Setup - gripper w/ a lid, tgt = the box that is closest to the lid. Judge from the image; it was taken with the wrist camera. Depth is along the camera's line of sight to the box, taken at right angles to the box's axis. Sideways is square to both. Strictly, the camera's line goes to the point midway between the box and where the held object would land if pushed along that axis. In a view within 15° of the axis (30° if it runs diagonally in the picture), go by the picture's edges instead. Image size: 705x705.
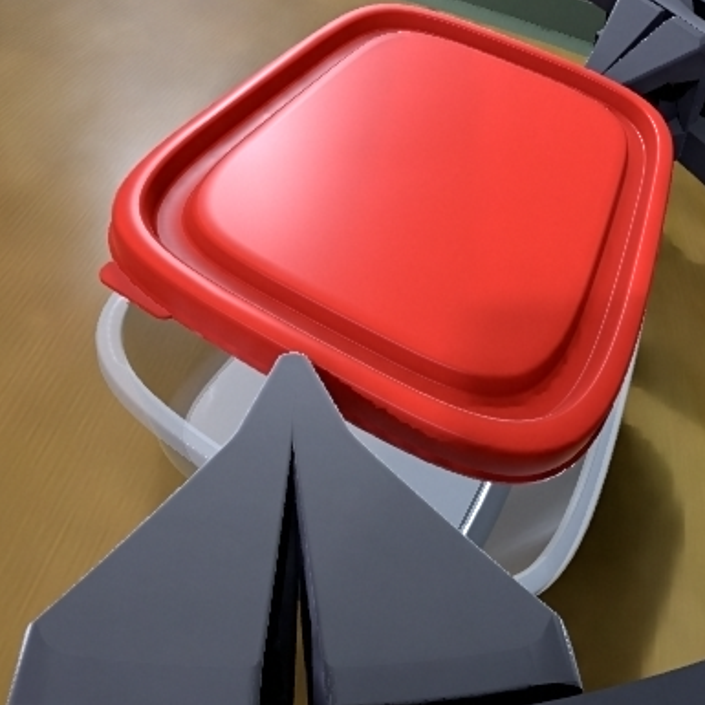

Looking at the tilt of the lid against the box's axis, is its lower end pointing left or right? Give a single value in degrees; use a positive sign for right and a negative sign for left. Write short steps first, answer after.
Lower end at [440, 175]
10 mm back along its center line: [449, 144]
If it were straight, that would be at [452, 144]
The difference has a component of 2.5 px left
At about 3.94 px/mm, that's 2.5 / 3.94 = 0.6 mm
Its rear end leans asin(0.6 / 10) = 3° that way, so its lower end points right
So: +3

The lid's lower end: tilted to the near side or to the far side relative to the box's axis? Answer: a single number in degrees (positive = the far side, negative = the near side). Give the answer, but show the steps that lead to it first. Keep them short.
If it were straight, the lid would be seen about 57° from end-on
It's seen about 53° from end-on
Its rear end leans 57 - 53 = 4° to the near side, so its lower end points to the far side
So: +4

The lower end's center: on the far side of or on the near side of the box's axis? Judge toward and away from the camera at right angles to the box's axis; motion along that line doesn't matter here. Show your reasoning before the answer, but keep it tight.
Lower end at [440, 175], box at [432, 276]
Gap along the axis ≈ 17.1 mm
Pushed straight on, it lands at [422, 223]
Its miss has a component of 44.8 px to the far side
Scale that way ≈ 2.4 px/mm
Offset = 44.8 / 2.4 = 18.7 mm
So: far side

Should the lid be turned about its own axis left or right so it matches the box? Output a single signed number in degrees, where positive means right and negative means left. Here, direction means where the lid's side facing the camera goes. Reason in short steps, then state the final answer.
Across its lower end, its midline runs from [251, 94] to [650, 272]
Matched to the box, that would run from [251, 94] to [650, 272]
So it's rolled about 0°
So: 0

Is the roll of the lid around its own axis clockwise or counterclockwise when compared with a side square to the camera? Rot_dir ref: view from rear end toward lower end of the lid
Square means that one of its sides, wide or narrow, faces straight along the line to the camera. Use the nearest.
clockwise
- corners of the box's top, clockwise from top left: [39, 338], [362, 83], [660, 229], [547, 657]
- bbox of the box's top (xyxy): [39, 83, 660, 657]
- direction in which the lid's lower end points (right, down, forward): [-0.07, 0.72, 0.69]
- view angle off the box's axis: 48°
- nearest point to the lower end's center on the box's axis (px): [453, 226]
